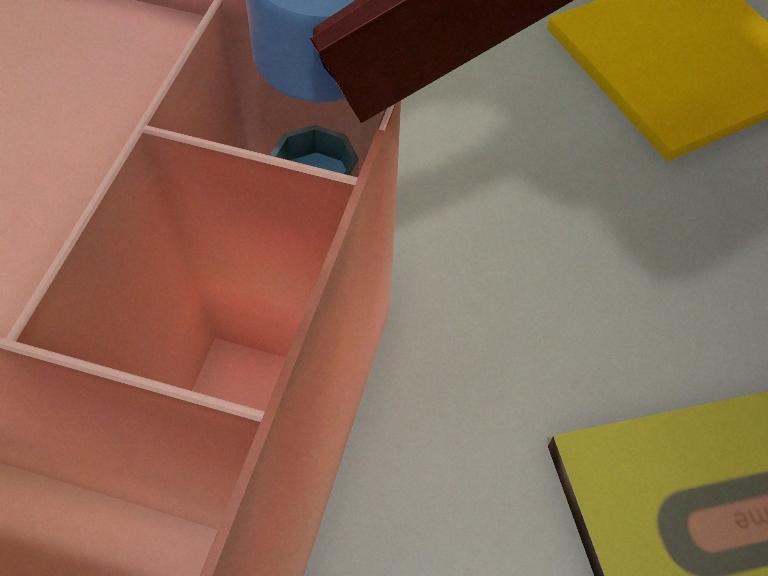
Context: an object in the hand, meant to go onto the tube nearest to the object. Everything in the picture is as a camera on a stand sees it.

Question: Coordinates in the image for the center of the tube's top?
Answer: [313, 157]
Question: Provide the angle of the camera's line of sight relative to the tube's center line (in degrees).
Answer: 40.9
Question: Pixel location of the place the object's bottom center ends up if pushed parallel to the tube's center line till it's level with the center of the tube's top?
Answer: [321, 155]
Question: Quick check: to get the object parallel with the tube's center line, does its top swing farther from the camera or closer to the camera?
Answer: closer
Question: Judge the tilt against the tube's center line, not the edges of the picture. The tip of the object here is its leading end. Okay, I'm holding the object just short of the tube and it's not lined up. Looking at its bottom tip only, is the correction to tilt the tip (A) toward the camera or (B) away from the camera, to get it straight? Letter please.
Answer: B
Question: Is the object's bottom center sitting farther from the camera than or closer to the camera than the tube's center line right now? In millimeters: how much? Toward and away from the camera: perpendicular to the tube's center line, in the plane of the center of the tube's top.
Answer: 0.5 mm farther
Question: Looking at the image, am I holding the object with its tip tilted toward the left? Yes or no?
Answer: Yes
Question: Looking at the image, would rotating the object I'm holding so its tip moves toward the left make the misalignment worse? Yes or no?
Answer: Yes
